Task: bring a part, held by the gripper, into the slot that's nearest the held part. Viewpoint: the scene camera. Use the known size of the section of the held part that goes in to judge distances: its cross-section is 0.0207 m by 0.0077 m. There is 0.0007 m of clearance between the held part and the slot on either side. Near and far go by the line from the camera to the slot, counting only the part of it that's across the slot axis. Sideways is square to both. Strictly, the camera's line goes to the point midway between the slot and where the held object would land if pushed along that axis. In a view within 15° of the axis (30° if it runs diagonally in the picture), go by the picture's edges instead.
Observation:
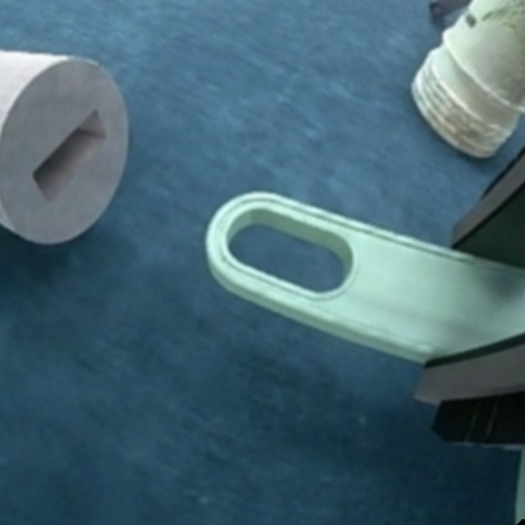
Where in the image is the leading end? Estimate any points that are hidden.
(213, 225)
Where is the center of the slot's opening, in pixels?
(72, 154)
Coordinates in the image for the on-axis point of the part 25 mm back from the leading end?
(331, 272)
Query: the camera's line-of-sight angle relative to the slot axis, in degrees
48.1
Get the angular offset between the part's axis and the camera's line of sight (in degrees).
75.1
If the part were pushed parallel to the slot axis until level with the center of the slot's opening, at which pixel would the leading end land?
(95, 188)
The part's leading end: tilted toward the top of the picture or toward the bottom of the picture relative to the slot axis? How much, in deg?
8.2 degrees up
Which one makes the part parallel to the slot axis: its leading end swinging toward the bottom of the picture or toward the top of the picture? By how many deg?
8.2 degrees down
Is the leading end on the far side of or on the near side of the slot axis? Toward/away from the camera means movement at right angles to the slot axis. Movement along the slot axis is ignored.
far side
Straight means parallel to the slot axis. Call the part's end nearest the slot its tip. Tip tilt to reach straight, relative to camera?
3.4° away from the camera.
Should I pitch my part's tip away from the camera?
Yes.
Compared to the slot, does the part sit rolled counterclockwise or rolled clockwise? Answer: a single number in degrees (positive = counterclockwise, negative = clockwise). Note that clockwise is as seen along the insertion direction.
5.9
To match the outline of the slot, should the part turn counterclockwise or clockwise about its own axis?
clockwise
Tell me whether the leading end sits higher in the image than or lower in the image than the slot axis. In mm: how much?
5.8 mm lower
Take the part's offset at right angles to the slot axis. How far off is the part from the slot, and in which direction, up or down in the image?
5.8 mm down
